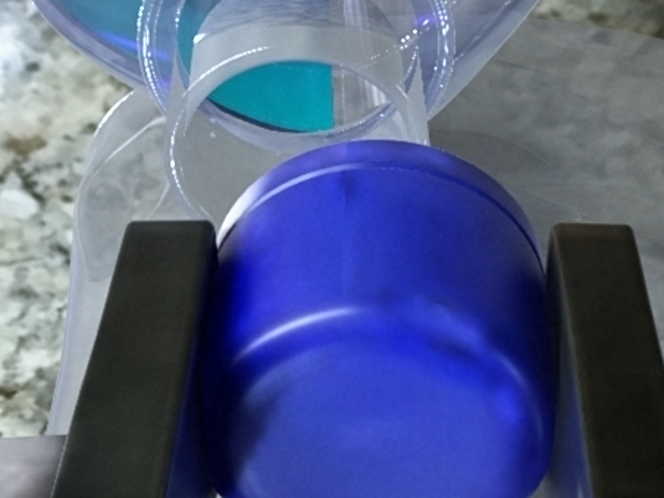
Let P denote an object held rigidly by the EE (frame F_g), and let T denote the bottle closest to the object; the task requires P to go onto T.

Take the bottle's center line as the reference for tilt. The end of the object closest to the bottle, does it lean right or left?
It leans right.

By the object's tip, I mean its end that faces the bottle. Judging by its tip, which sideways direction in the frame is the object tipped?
Right

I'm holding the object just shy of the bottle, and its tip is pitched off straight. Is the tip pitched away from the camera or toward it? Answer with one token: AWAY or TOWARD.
AWAY

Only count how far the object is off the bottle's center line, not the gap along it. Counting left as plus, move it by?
7 mm

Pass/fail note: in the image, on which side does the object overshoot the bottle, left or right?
Right

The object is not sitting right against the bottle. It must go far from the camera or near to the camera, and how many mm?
Near to the camera, by 7 mm.

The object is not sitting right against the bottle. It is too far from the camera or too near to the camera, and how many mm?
Too far from the camera, by 7 mm.
